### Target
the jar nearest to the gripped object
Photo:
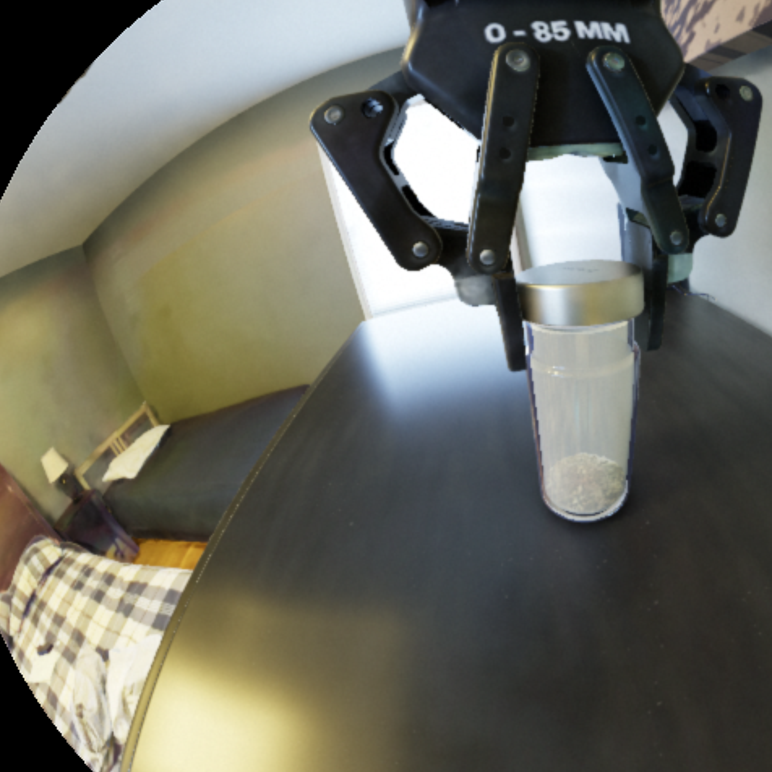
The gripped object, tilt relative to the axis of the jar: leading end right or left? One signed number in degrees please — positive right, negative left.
1

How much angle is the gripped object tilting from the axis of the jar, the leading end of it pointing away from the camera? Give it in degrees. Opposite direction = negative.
-1
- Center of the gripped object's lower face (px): [581, 307]
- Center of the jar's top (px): [581, 345]
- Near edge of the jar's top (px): [582, 371]
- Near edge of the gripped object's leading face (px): [583, 328]
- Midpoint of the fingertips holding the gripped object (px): [581, 354]
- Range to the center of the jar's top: 13.5 cm
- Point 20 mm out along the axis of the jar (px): [576, 293]
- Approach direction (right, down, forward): [0.19, 0.82, 0.53]
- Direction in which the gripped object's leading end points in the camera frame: [0.20, 0.83, 0.52]
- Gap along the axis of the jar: 14.7 mm
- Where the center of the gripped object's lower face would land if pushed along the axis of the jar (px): [583, 345]
